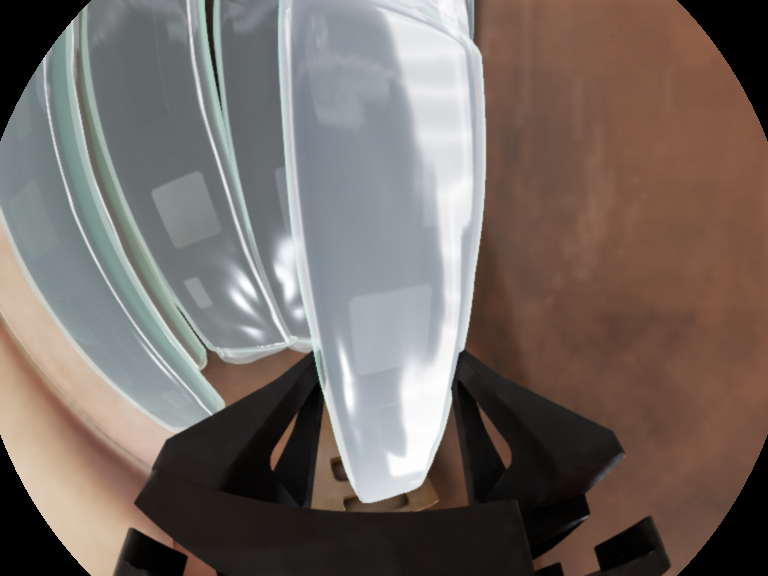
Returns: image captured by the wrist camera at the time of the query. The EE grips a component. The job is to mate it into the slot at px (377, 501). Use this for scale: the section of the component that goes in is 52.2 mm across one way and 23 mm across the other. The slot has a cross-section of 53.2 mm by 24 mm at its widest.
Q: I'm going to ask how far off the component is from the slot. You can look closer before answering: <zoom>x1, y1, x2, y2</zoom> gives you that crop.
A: <zoom>250, 280, 520, 550</zoom>
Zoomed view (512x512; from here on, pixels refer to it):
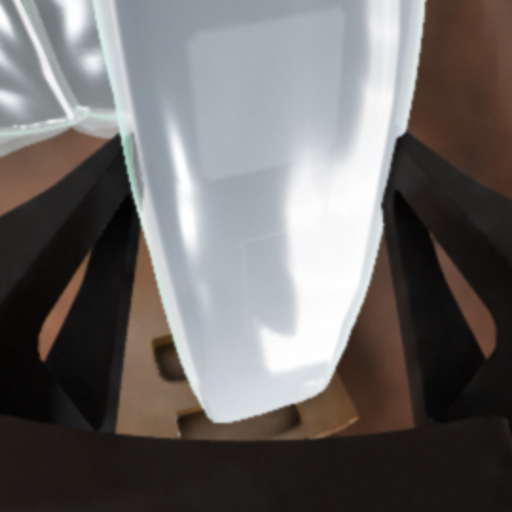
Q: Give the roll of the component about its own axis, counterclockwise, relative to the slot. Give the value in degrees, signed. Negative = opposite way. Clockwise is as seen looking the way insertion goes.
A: -1
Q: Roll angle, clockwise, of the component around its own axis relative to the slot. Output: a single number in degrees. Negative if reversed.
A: 1
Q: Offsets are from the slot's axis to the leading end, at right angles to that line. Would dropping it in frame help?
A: Yes
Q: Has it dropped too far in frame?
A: No
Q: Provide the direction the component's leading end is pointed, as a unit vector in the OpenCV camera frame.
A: [0.02, 0.87, 0.49]
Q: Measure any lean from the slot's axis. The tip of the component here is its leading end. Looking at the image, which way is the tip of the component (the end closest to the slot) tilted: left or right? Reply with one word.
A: right
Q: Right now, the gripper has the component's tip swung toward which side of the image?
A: Right
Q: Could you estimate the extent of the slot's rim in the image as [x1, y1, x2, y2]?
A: [174, 378, 304, 456]
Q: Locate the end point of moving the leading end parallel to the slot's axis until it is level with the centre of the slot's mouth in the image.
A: (261, 396)
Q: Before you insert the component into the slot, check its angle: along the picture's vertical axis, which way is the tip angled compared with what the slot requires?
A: Down
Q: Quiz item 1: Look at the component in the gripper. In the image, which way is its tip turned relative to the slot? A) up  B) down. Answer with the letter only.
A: B
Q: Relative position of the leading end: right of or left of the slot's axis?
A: right
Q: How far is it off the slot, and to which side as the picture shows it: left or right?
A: 8.6 mm to the right
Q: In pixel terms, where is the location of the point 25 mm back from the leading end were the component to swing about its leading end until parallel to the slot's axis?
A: (268, 374)
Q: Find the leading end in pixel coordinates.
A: (263, 388)
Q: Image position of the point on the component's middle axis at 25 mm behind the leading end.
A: (263, 366)
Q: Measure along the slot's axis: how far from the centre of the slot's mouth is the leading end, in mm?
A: Unclear from nearly end-on: probably 1 to 27 mm. A look from the side would settle it.
